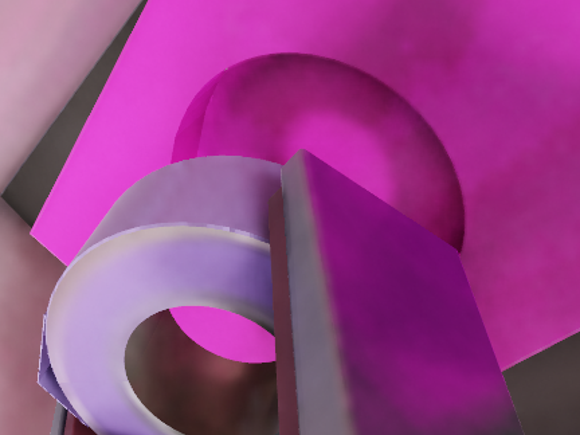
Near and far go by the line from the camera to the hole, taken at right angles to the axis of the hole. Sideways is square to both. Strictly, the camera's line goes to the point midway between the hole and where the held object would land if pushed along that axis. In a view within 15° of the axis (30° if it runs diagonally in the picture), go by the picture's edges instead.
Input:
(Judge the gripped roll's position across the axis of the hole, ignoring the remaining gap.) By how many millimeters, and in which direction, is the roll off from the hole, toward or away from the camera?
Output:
3.0 mm away from the camera
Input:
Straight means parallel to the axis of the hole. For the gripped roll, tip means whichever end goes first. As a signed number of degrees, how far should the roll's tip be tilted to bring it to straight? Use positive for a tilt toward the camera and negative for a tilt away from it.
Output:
+11°
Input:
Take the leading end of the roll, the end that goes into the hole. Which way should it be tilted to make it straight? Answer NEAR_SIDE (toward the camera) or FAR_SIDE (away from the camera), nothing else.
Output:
NEAR_SIDE
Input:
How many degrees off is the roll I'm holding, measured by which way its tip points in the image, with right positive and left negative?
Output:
-10°
